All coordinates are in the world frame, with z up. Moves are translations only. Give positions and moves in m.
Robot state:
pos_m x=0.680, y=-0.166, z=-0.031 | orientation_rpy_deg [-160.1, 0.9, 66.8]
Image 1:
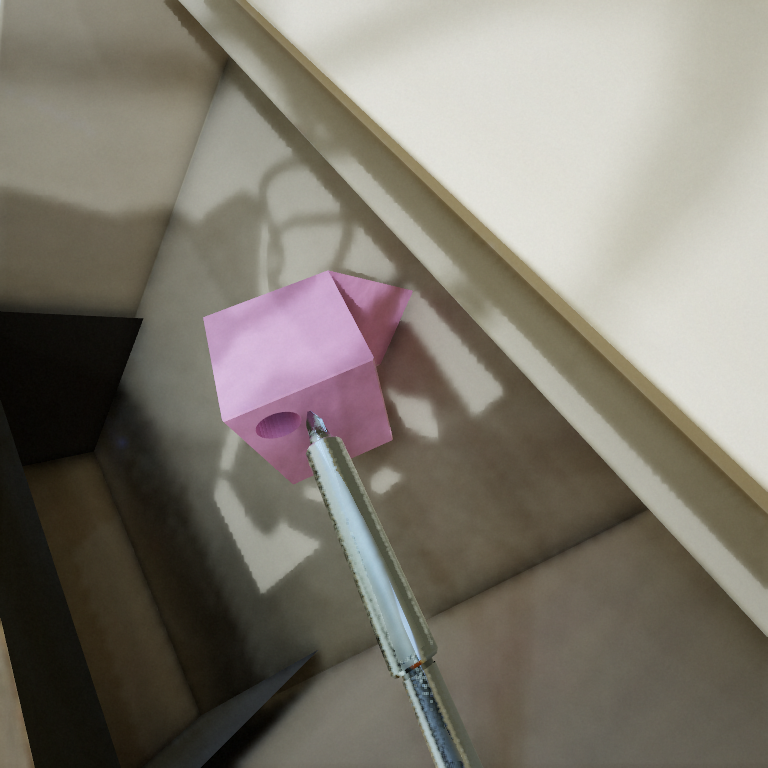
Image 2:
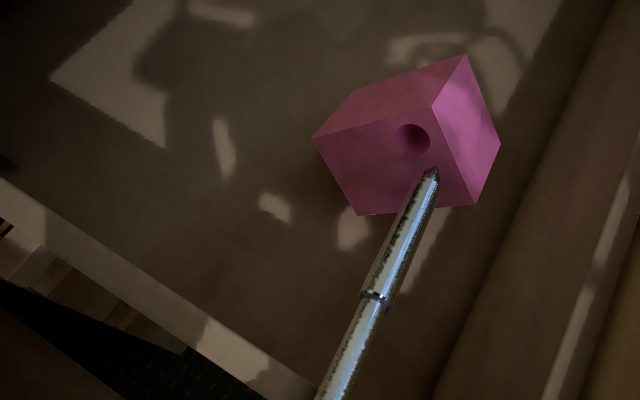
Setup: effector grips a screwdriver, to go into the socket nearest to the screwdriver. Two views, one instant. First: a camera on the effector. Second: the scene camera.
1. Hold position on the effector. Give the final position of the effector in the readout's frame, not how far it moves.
x=0.680, y=-0.166, z=-0.031
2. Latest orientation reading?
[-160.1, 0.9, 66.8]
